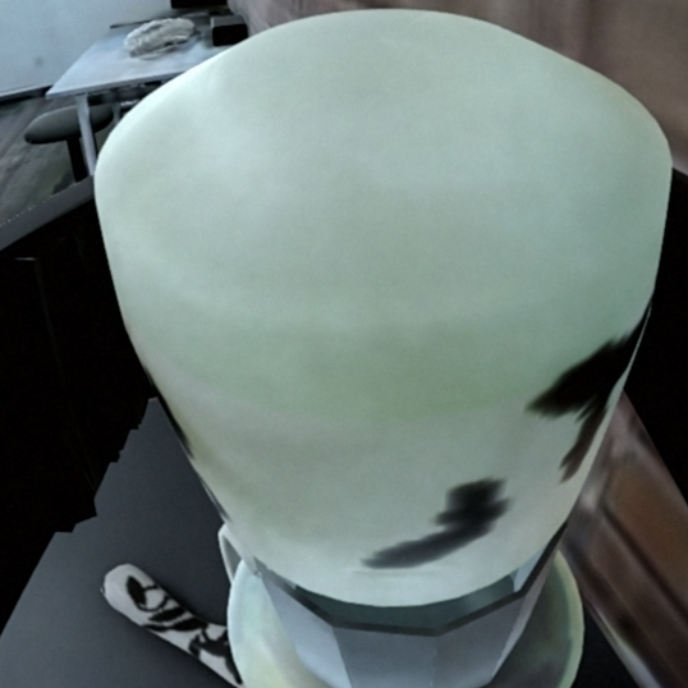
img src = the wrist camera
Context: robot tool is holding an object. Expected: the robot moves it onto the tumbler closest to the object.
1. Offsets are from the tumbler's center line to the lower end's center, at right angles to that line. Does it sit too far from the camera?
Yes.
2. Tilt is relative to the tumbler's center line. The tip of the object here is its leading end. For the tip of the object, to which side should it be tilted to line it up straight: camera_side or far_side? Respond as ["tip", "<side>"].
["tip", "camera_side"]
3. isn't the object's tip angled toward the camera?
no
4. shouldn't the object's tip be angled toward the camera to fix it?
yes
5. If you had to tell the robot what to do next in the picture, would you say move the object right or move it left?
I'd say move it right.
